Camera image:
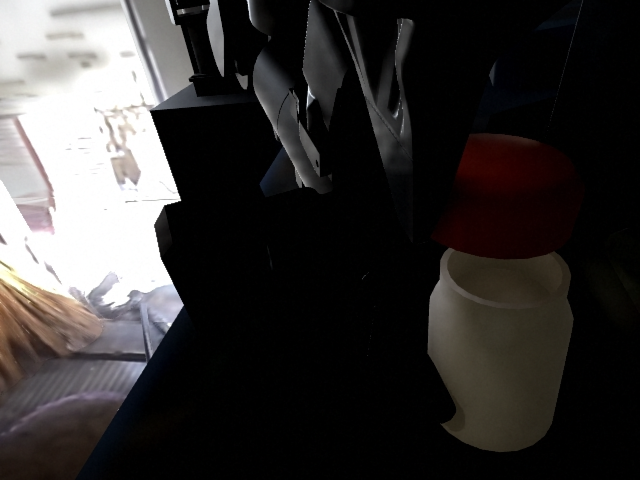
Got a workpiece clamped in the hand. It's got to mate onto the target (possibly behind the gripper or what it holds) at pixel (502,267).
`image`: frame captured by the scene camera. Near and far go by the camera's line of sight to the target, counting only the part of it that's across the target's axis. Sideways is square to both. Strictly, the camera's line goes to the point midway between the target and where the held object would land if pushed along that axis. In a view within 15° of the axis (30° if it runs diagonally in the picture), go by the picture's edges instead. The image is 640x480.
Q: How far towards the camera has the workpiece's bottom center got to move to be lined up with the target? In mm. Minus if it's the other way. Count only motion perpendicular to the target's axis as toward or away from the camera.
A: 5.1
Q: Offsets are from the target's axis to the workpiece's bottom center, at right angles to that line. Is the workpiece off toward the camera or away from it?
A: away
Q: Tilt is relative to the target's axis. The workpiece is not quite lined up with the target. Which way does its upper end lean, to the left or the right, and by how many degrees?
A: To the right, 6°
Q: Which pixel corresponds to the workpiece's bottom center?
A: x=486, y=214
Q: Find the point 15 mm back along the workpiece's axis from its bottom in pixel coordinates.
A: x=497, y=164
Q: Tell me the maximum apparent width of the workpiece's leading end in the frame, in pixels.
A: 162 px
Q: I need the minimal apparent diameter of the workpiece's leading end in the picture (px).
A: 76 px
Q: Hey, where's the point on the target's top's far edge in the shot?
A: x=504, y=233
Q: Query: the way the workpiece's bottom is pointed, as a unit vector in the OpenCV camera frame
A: [0.03, 0.83, 0.56]
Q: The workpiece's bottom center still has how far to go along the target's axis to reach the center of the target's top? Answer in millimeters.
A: 13.8 mm
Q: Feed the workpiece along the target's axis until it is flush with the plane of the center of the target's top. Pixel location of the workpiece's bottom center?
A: x=483, y=254
